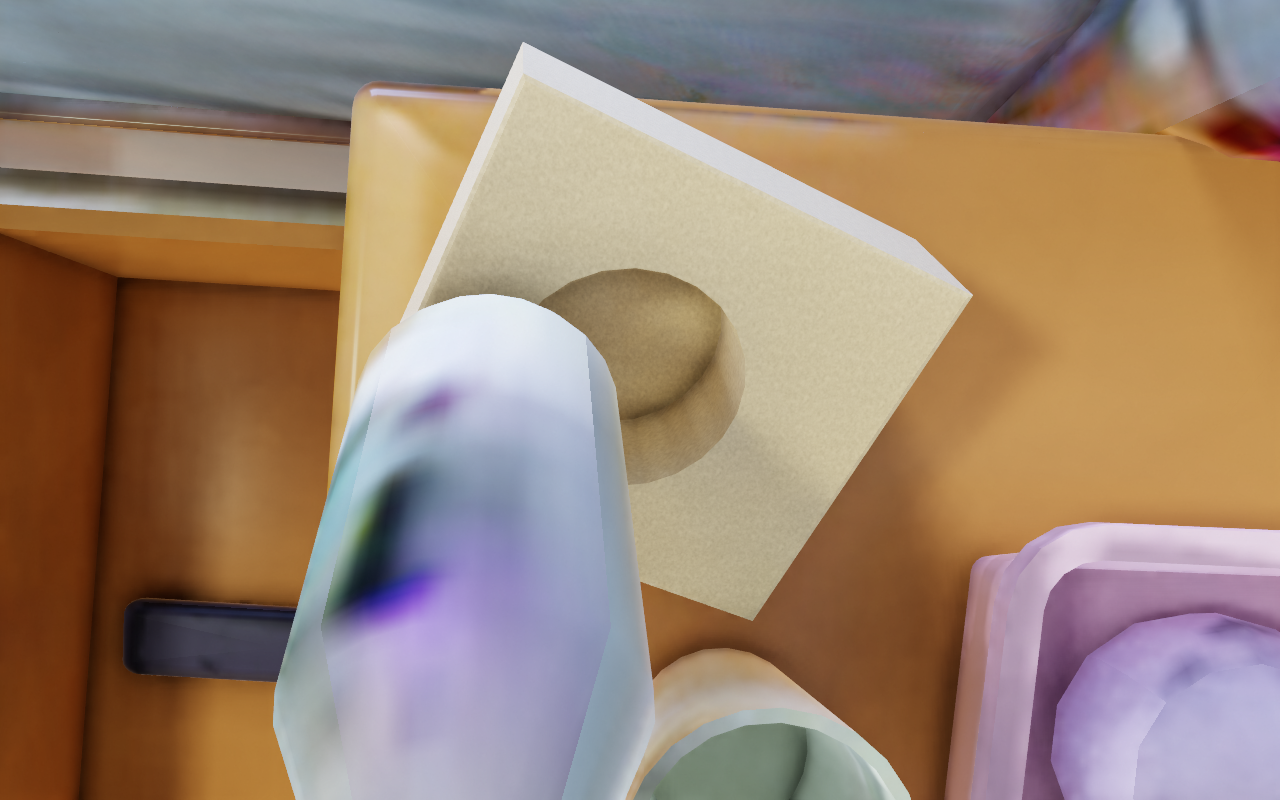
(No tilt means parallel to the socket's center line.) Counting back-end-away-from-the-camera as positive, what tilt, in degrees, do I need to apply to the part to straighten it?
-5 degrees

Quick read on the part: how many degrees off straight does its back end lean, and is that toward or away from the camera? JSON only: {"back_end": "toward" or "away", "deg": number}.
{"back_end": "away", "deg": 5}

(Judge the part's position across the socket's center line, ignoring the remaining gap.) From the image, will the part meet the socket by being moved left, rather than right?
No

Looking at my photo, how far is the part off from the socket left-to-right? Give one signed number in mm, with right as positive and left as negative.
-32 mm

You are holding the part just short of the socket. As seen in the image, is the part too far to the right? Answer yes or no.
No

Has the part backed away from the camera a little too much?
No

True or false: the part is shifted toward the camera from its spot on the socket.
True

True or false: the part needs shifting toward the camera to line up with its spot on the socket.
False
